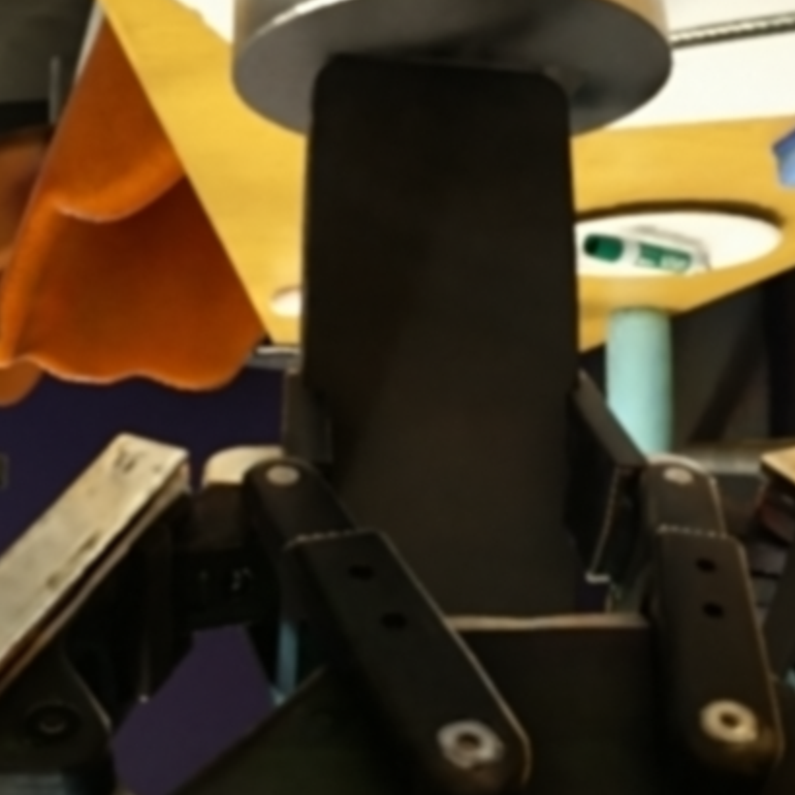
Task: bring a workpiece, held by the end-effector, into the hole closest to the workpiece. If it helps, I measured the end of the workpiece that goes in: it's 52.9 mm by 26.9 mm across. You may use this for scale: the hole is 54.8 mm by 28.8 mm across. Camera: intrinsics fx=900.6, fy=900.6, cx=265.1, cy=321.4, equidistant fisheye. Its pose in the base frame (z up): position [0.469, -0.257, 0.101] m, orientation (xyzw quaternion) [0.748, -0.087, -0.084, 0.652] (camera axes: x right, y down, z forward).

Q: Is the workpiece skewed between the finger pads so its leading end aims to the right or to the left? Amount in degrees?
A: Left, 0.2 deg
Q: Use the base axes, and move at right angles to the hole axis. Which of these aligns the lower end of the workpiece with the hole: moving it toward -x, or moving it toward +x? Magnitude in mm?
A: +x, 4 mm
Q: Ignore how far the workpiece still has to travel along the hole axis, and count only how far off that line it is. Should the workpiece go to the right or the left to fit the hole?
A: It should go to the right.
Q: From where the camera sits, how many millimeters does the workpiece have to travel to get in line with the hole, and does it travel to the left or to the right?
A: 5 mm, to the right
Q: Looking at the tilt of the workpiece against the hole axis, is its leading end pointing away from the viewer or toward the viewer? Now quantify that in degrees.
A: Away, 2.2 deg
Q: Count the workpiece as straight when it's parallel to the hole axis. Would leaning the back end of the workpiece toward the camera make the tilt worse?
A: Yes
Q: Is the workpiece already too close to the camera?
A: Yes
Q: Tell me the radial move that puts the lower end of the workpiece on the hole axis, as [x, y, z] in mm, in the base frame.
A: [4.4, -4.3, 0.0]
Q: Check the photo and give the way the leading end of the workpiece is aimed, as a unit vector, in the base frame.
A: [0.02, -0.04, -1.00]
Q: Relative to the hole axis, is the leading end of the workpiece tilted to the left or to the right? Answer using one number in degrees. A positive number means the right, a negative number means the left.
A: +1.0
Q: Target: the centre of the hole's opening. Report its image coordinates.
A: (453, 86)
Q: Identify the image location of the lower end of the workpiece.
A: (431, 88)
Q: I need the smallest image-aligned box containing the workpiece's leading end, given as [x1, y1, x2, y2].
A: [317, 54, 555, 120]
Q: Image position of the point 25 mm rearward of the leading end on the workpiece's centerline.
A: (434, 201)
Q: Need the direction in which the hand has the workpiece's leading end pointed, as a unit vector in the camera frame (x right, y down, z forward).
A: [0.04, -0.98, 0.17]
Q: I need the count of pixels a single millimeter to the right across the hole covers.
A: 4.6
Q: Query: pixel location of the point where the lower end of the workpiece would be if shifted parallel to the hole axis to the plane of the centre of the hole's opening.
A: (431, 79)
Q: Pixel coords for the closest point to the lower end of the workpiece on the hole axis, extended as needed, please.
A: (453, 95)
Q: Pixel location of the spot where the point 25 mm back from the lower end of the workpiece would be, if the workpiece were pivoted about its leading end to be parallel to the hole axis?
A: (436, 203)
